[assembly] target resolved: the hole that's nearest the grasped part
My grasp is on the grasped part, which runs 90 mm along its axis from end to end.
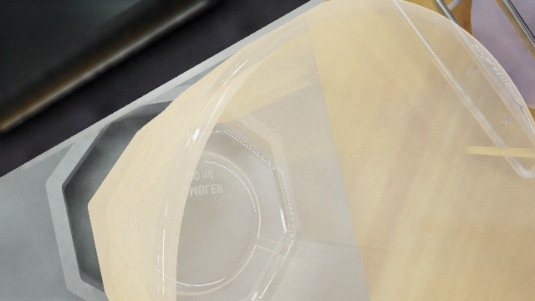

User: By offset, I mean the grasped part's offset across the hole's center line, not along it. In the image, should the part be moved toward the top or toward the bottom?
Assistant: Top
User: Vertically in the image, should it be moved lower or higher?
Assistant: Higher
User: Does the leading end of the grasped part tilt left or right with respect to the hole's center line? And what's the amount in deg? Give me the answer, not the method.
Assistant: Left, 10°
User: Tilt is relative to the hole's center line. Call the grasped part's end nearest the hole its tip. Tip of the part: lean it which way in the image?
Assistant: Right
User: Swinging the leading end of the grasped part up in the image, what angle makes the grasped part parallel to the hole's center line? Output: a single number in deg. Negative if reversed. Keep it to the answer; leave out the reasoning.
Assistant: -2
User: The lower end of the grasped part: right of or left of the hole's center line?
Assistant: Right
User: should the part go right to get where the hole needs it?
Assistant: no
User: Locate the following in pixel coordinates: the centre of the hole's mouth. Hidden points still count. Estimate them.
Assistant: [183, 205]
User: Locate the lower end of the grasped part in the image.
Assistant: [196, 221]
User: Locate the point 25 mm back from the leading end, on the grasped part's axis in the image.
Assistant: [231, 227]
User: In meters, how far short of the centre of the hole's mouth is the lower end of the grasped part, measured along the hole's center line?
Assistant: Hard to tell from nearly end-on: roughly 0.0000 to 0.0110 m. A look from the side would settle it.
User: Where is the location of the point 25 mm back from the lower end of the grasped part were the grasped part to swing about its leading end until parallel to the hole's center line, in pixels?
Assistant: [216, 224]
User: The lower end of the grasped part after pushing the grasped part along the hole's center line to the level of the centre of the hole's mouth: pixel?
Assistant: [191, 221]
